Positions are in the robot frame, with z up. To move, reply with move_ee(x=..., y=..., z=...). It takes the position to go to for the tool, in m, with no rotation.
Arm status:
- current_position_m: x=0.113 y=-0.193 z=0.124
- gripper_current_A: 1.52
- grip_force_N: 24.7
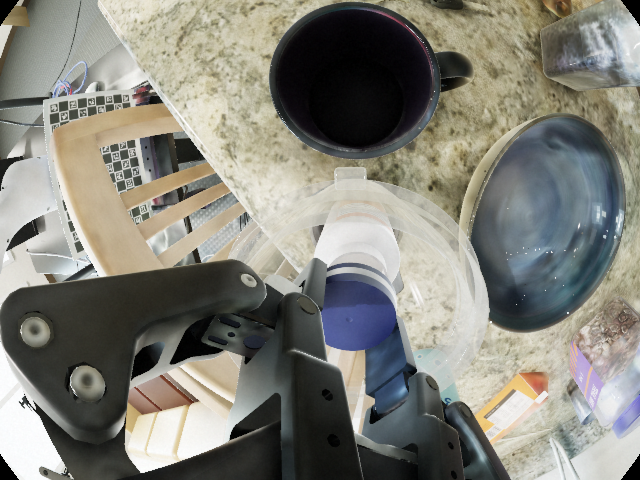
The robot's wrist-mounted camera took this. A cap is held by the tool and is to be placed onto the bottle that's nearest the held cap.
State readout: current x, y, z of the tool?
x=0.113 y=-0.193 z=0.124
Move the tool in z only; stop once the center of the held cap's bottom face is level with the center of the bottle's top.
move_ee(x=0.113, y=-0.193, z=0.108)
